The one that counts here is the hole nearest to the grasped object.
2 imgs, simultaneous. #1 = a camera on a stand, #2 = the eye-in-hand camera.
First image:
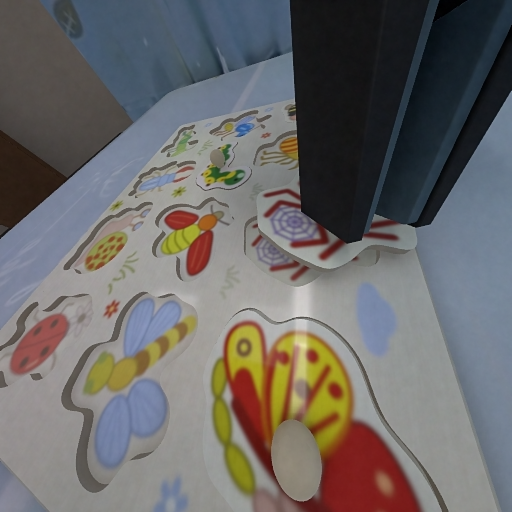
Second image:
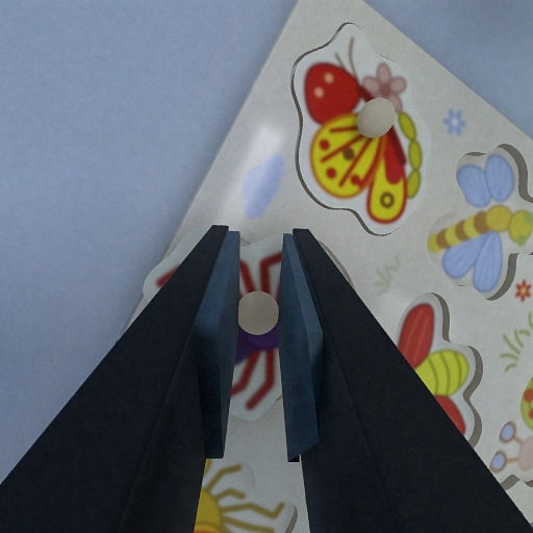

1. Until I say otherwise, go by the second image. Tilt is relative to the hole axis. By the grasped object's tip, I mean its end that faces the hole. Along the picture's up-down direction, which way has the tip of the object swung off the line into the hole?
Downward

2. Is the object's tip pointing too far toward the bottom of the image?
Yes

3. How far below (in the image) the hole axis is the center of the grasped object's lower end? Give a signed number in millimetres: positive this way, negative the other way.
-1.2

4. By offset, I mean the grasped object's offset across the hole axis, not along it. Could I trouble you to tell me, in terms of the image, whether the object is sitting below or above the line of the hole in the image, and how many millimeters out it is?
Above, 1.2 mm
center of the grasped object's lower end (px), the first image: (328, 211)
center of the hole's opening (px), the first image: (306, 228)
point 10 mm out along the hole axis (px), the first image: (307, 214)
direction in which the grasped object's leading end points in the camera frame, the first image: [0.06, 0.50, 0.86]
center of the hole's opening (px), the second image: (274, 315)
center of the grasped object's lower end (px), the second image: (250, 319)
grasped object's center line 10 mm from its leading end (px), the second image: (249, 326)
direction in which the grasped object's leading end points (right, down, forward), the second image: [-0.03, -0.01, 1.00]
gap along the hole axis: 8.4 mm
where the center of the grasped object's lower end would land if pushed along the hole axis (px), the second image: (247, 313)
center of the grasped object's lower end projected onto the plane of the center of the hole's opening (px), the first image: (325, 223)

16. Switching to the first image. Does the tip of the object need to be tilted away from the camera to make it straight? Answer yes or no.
yes

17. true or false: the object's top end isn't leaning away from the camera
false

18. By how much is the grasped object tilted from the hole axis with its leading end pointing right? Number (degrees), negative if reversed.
-9

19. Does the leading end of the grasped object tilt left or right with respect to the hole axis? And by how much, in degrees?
9 degrees left
